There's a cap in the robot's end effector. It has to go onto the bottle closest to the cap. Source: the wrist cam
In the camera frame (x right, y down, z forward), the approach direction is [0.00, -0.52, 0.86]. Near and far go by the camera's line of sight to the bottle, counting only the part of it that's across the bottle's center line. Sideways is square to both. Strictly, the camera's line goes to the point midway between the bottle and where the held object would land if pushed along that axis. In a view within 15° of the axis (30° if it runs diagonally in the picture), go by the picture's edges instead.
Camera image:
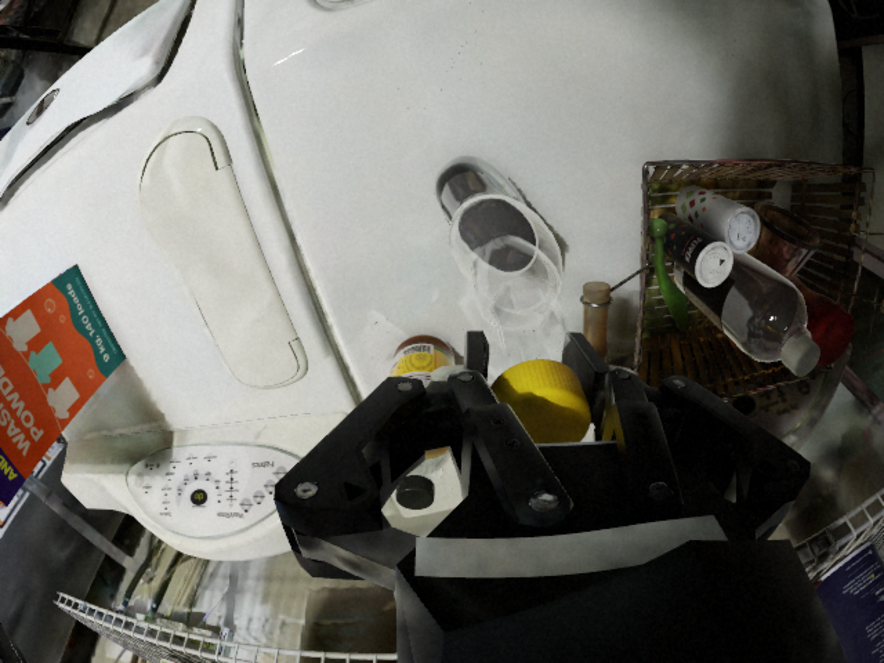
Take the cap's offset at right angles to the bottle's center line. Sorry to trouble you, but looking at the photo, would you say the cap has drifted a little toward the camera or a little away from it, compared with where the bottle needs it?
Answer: away

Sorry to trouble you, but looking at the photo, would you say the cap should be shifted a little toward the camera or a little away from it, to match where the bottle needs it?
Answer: toward

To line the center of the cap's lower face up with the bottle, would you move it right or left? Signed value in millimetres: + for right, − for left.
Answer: 7

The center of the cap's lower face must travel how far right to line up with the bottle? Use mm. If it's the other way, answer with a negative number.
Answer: 7

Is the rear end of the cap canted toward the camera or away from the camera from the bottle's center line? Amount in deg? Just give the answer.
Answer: Toward, 0.4 degrees

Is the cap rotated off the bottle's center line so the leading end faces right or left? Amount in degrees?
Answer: Right, 0.5 degrees

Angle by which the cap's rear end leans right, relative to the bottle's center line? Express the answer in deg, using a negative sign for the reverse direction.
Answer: -0.5
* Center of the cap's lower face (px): (534, 398)
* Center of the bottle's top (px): (535, 336)
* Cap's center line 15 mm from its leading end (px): (541, 427)
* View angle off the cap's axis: 41.9 degrees

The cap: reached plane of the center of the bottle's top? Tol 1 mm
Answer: No
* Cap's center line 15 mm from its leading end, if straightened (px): (542, 427)
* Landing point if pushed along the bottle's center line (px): (525, 365)
